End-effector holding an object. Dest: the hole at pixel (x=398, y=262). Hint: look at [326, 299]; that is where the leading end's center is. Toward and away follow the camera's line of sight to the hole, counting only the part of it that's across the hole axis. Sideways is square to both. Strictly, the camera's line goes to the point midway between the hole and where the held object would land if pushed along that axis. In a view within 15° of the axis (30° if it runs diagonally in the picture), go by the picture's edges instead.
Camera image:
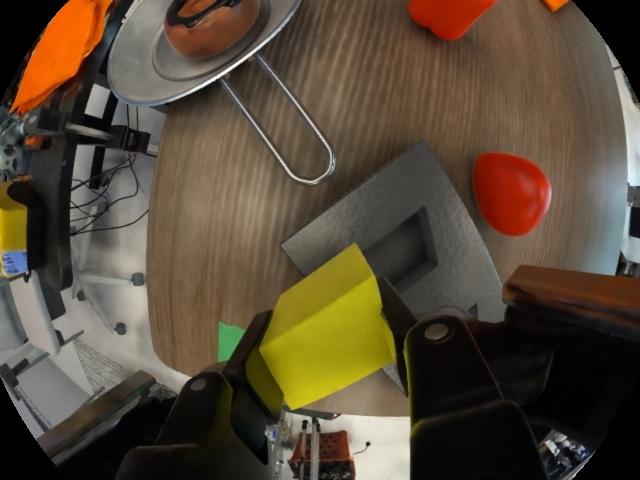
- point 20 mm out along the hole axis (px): [413, 275]
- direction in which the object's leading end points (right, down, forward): [0.03, -0.19, 0.98]
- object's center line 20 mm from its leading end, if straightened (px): [326, 321]
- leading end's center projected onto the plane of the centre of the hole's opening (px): [326, 291]
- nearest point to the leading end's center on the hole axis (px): [404, 267]
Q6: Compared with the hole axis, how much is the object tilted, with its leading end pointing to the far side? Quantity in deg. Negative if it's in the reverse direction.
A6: -1
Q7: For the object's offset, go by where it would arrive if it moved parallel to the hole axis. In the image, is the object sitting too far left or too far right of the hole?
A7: Left
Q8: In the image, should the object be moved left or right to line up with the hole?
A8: Right
